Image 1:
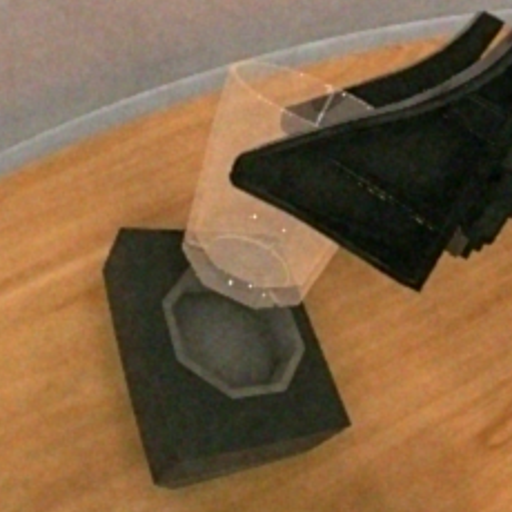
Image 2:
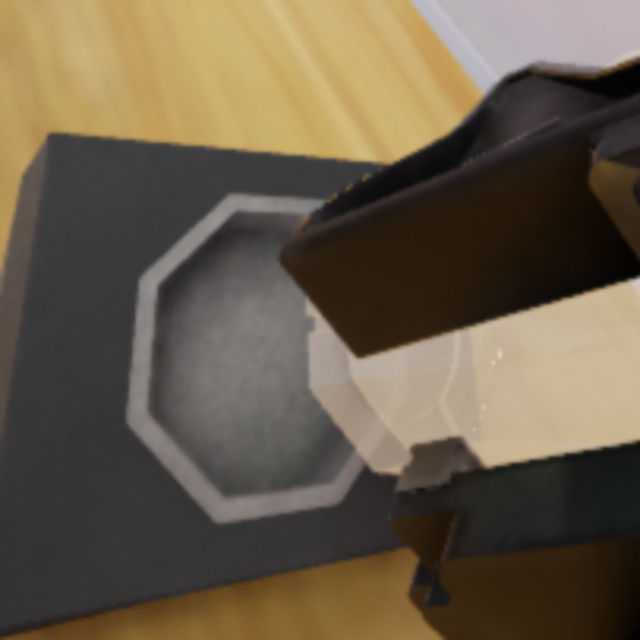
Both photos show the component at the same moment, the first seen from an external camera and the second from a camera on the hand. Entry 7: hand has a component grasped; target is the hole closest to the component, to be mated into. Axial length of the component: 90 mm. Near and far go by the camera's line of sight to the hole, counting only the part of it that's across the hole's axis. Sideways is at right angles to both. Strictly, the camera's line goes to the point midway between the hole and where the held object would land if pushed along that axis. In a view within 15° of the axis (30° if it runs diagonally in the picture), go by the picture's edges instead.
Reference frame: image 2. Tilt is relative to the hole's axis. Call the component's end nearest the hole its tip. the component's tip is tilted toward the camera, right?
yes

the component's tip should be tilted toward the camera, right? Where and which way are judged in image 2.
no

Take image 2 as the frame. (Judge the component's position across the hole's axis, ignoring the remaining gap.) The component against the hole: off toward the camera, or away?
away

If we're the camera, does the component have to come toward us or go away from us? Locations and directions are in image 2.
toward us
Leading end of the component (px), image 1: [247, 265]
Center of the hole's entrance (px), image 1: [236, 326]
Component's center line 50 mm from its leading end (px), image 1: [286, 179]
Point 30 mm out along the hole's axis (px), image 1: [264, 295]
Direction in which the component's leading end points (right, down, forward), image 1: [-0.43, 0.70, 0.57]
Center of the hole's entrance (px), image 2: [282, 341]
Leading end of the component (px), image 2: [397, 324]
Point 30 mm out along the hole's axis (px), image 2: [333, 322]
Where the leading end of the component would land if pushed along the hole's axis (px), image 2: [352, 338]
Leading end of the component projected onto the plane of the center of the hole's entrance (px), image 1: [225, 292]
